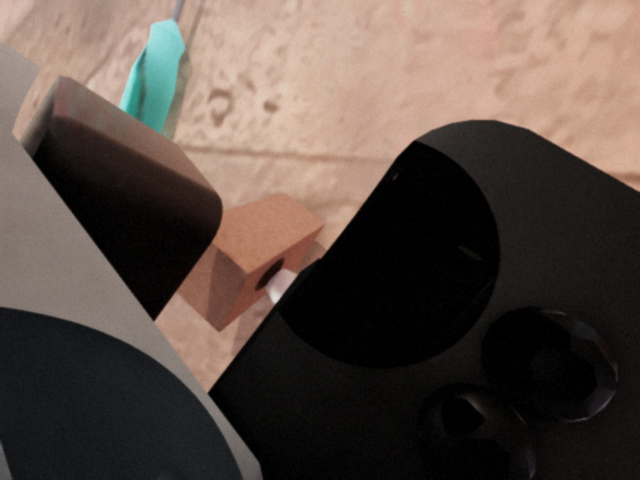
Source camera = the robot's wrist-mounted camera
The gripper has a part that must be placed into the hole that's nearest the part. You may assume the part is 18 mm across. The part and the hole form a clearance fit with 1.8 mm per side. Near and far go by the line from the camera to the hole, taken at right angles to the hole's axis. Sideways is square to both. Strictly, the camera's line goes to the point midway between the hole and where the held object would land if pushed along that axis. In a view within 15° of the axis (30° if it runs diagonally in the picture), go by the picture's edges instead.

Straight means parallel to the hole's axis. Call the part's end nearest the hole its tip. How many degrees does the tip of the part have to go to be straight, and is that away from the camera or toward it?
7°, toward the camera
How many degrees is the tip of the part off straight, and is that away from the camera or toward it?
7°, away from the camera
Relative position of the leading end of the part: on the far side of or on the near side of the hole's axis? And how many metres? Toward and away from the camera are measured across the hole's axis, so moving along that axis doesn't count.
Unclear from this view: somewhere between 0.0090 m to the near side and 0.0010 m to the far side. I'd look again from closer, or from another side.
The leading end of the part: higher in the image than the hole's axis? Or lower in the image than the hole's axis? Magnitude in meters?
0.0000 m
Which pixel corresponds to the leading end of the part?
(276, 279)
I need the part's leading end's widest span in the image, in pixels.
30 px
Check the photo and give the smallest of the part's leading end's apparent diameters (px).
9 px
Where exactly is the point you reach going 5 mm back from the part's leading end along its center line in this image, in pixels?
(283, 286)
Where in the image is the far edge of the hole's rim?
(273, 277)
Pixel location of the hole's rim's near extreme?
(266, 271)
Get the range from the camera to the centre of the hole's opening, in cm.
12.4 cm
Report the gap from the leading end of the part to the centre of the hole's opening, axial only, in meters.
0.0040 m
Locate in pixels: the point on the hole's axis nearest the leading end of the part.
(276, 279)
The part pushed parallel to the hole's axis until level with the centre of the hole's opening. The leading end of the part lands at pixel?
(270, 274)
